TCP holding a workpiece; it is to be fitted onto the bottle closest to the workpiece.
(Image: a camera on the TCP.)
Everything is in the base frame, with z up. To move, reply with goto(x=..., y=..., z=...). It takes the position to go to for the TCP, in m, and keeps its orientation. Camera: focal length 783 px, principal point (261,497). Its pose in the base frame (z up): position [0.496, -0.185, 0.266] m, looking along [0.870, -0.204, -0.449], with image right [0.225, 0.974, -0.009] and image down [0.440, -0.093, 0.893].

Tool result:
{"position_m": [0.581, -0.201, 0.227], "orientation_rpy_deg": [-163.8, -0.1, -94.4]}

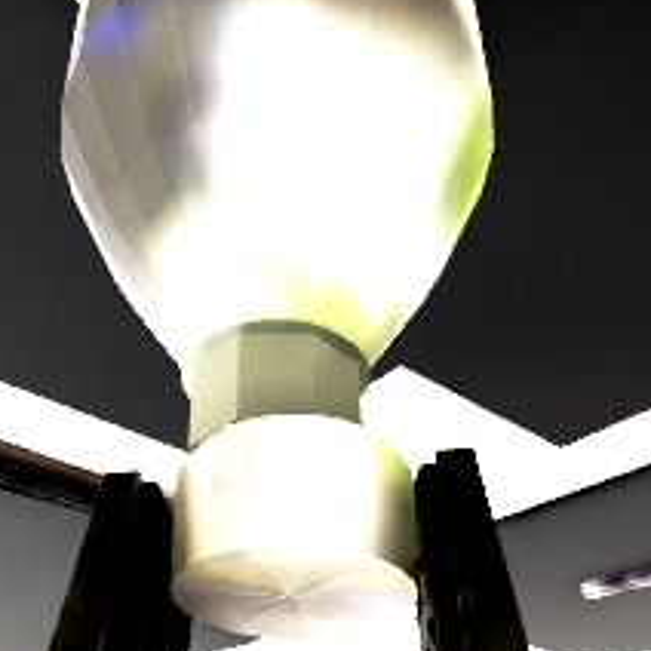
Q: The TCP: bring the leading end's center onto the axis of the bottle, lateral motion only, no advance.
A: goto(x=0.584, y=-0.204, z=0.227)
